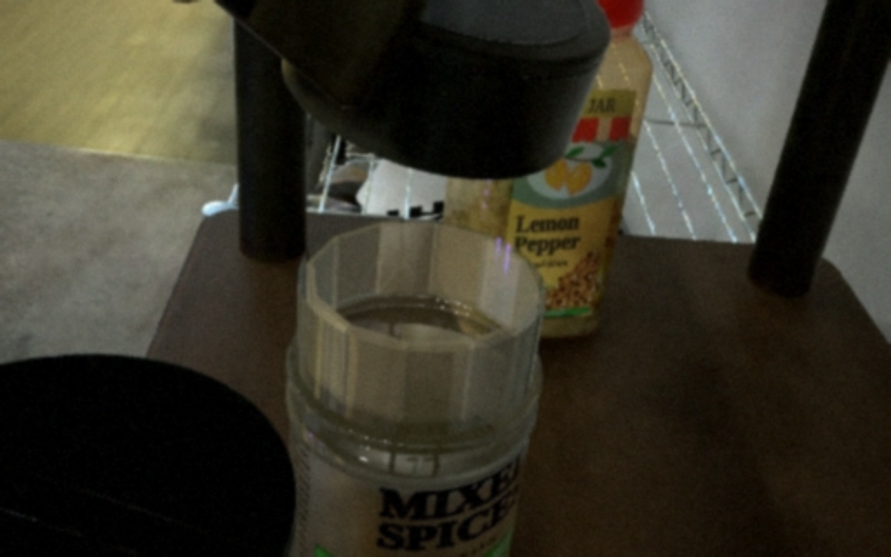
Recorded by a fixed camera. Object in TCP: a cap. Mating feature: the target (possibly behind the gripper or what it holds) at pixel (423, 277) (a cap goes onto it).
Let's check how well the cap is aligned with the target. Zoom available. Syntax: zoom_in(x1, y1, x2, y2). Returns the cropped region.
zoom_in(120, 0, 600, 480)
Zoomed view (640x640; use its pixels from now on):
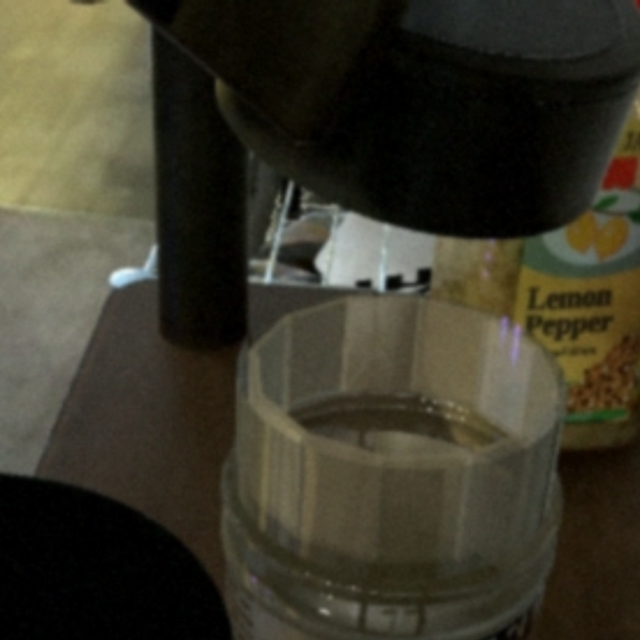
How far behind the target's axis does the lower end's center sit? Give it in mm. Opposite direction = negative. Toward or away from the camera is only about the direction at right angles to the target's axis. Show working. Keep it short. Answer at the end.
Lower end at (412,125), target at (403,370)
Gap along the axis ≈ 39.4 mm
Pushed straight on, it lands at (391,368)
Its miss has a component of 0.8 px away from the viewer
Scale that way ≈ 3.44 px/mm
Offset = 0.8 / 3.44 = 0.2 mm
Answer: +0.2
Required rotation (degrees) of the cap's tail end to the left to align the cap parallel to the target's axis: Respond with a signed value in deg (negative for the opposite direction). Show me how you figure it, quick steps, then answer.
Lower end at (412,125)
10 mm back along its center line: (431,60)
If it were straight, that would be at (418,55)
The difference has a component of 13.7 px to the right
At about 7.51 px/mm, that's 13.7 / 7.51 = 1.8 mm
Its tail end leans asin(1.8 / 10) = 10° that way, so its lower end points to the left
Answer: +10
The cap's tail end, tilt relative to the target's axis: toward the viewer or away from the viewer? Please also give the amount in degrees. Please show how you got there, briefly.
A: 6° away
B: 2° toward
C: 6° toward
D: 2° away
If it were straight, the cap would be seen about 69° from end-on
It's seen about 63° from end-on
Its tail end leans 69 - 63 = 6° toward the viewer, so its lower end points away from the viewer
Answer: C
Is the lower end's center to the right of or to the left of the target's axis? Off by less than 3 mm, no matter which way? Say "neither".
neither
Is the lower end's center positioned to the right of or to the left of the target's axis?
Left
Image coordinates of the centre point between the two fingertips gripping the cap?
(491,25)
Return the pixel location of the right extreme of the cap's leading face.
(598,175)
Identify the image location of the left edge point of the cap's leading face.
(217,74)
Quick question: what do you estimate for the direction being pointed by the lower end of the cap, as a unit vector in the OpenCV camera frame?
[-0.27, 0.76, 0.60]
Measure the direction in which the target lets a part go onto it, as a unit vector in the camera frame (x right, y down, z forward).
[-0.09, 0.85, 0.53]
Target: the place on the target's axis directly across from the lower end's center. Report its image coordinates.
(425,127)
